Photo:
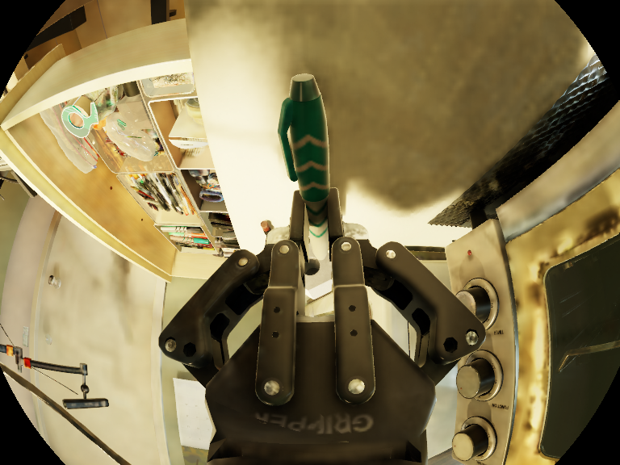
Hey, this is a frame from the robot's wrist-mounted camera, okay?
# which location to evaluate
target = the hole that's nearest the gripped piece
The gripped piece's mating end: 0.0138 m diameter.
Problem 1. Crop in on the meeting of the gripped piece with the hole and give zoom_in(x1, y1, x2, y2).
zoom_in(270, 200, 370, 300)
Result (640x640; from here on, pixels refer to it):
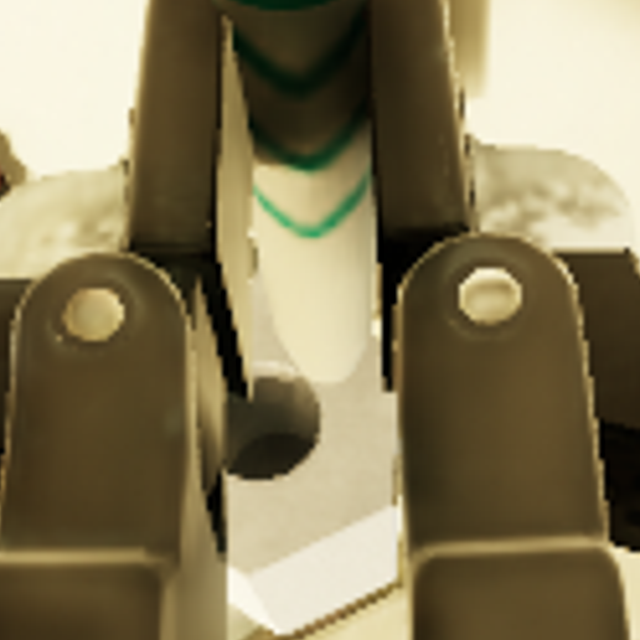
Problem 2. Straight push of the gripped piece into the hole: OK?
Not yet. Swing the gripped piece's tail end 6° closer to the camera, pivoting on its leading end. Shift the gripped piece 11.1 mm left and 1.4 mm closer to the camera. Then push it straight in.
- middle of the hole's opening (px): [259, 420]
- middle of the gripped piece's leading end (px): [327, 354]
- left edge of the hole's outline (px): [197, 434]
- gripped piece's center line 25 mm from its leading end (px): [319, 266]
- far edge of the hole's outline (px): [245, 362]
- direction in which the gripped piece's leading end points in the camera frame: [0.08, 0.49, 0.87]
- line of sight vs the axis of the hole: 16°
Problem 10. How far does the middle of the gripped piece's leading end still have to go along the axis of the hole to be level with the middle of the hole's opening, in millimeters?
Unclear from this far: probably 3 to 25 mm. A closer look would settle it.
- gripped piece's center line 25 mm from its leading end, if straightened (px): [317, 287]
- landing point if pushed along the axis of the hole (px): [333, 392]
